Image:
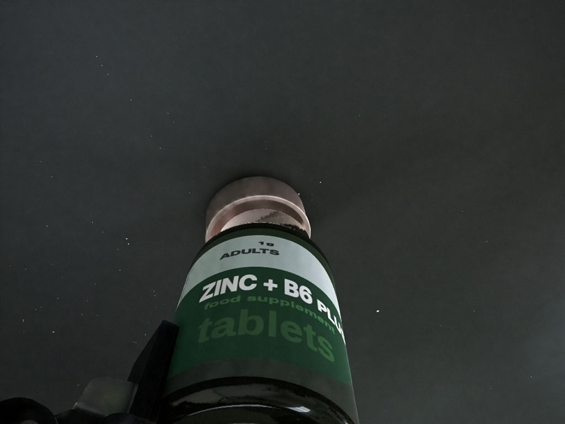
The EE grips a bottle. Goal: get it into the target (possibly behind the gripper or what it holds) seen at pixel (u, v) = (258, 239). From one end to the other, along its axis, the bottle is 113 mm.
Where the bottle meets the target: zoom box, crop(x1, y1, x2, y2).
crop(90, 84, 430, 424)
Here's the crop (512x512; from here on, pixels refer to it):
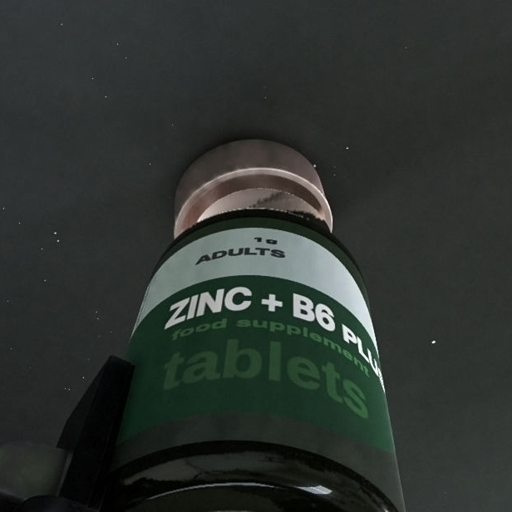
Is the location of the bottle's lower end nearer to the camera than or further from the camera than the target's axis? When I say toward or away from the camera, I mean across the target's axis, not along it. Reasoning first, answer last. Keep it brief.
Leading end at (262, 252), target at (254, 233)
Gap along the axis ≈ 6.8 mm
Pushed straight in, it lands at (259, 239)
Its miss has a component of 6.3 px further from the camera
Scale that way ≈ 2.25 px/mm
Offset = 6.3 / 2.25 = 2.8 mm
So: further
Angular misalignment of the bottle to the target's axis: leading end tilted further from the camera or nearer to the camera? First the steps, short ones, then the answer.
If it were straight, the bottle would be seen about 42° from end-on
It's seen about 32° from end-on
Its rear end leans 42 - 32 = 10° nearer to the camera, so its leading end points further from the camera
So: further
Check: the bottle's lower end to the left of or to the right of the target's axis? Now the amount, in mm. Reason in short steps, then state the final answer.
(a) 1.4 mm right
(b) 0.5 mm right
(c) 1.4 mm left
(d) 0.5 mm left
Leading end at (262, 252), target at (254, 233)
Gap along the axis ≈ 6.8 mm
Pushed straight in, it lands at (259, 239)
Its miss has a component of 4.3 px to the right
Scale that way ≈ 2.97 px/mm
Offset = 4.3 / 2.97 = 1.4 mm
So: a
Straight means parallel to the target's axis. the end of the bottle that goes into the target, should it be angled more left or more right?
left
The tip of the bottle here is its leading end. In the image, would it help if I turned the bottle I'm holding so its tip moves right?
No
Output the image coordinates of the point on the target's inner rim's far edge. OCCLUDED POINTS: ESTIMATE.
(263, 285)
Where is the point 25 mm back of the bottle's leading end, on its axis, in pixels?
(258, 297)
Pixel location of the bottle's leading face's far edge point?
(269, 310)
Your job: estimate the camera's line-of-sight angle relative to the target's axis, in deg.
40
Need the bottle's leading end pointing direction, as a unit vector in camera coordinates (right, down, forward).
[0.00, -0.45, 0.89]
